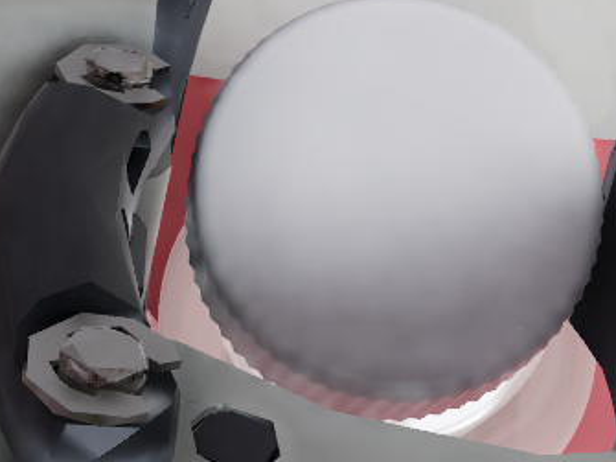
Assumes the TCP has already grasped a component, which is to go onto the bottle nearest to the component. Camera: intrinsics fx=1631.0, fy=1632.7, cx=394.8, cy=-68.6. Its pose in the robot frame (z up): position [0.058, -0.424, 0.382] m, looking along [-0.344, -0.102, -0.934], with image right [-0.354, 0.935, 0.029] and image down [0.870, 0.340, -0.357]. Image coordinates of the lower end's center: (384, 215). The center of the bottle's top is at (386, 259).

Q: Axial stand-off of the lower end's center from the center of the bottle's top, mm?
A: Hard to tell from nearly end-on: about 19 to 39 mm. A look from the side would help.
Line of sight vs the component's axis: 15°
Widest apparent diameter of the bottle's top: 348 px
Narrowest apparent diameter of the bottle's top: 338 px
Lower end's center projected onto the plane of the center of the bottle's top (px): (379, 258)

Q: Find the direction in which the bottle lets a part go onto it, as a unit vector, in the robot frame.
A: [0.00, 0.00, -1.00]

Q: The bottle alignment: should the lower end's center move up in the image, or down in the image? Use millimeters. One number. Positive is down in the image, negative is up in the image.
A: 0.1

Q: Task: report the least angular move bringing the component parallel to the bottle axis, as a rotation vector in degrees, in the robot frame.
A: [5, 4, 0]

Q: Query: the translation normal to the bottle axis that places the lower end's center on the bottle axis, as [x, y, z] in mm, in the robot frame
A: [-0.2, 0.8, 0.0]

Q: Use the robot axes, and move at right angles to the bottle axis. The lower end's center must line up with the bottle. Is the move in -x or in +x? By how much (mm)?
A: -x, 0.2 mm

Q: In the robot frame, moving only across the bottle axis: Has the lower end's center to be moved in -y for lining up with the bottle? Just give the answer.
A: No

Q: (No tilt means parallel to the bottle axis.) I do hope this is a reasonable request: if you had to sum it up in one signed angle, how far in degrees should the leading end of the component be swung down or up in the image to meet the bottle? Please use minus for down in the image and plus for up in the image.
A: +2°

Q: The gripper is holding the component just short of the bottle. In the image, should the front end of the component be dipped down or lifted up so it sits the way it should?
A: up
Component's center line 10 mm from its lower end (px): (397, 192)

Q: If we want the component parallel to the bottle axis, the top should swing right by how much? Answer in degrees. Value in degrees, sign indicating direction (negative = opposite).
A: -6

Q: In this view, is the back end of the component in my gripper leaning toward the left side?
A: No
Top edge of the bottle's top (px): (387, 92)
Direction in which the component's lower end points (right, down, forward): [-0.13, 0.39, 0.91]
